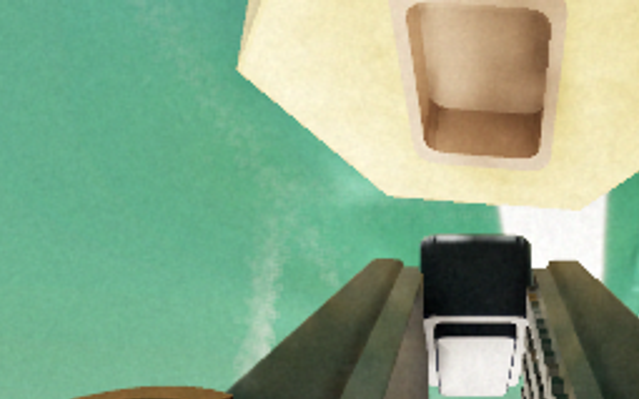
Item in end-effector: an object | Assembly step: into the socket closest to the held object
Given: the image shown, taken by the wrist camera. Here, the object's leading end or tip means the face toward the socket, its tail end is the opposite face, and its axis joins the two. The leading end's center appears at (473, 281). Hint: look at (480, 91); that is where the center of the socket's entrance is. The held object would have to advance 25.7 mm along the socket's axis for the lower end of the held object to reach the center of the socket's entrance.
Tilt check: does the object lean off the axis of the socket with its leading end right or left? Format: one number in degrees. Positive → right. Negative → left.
-6
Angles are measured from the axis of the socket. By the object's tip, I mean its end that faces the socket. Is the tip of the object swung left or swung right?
It's swung left.
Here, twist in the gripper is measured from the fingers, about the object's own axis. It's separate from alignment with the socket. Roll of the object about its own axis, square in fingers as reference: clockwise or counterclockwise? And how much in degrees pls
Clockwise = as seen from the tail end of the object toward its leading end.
clockwise, 1 deg
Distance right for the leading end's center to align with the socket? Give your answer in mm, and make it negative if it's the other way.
-2.2
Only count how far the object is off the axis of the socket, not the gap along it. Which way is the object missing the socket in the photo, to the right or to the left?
It's missing it to the right.
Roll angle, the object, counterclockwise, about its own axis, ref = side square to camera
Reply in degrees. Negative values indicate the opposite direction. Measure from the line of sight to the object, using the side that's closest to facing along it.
-1
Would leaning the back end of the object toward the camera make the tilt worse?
Yes
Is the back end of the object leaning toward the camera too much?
Yes
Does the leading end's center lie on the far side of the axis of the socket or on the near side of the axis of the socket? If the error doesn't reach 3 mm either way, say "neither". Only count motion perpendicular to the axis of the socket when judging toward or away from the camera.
far side
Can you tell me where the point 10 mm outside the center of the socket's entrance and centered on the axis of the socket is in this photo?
(472, 156)
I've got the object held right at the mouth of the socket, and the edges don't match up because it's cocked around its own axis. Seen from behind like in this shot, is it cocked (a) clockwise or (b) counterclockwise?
a
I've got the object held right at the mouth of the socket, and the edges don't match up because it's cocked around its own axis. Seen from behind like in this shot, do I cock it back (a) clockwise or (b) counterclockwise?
b
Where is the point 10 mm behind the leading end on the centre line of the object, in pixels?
(474, 348)
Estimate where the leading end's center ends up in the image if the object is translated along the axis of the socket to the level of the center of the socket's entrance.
(492, 117)
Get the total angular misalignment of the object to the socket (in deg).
7 deg
